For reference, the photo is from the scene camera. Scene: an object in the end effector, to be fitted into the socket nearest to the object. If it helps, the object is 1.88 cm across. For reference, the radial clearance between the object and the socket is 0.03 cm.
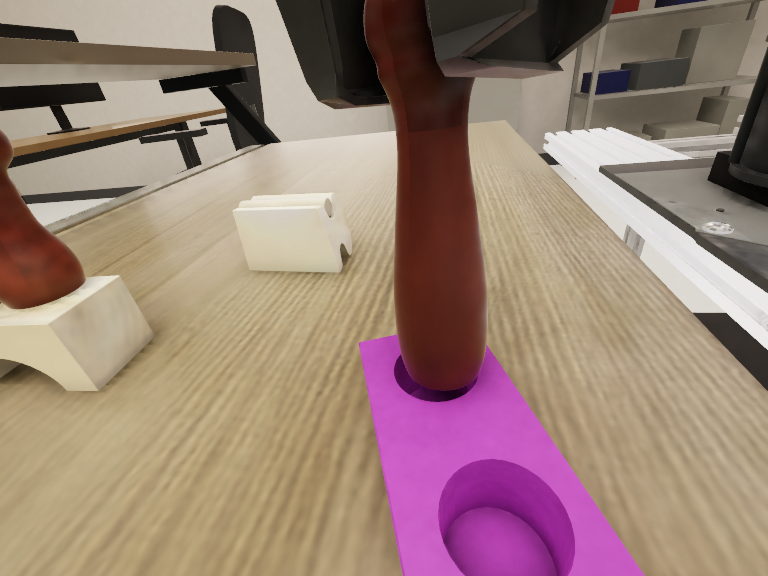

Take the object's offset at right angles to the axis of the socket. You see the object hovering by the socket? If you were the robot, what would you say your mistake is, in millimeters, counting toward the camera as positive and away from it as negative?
+1.5 mm
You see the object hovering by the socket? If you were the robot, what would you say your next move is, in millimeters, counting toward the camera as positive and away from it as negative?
-1.5 mm
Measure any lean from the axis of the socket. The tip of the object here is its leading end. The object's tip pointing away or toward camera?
toward
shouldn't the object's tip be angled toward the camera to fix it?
no
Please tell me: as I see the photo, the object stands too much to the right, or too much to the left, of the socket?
Too much to the right
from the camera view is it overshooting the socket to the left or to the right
to the right
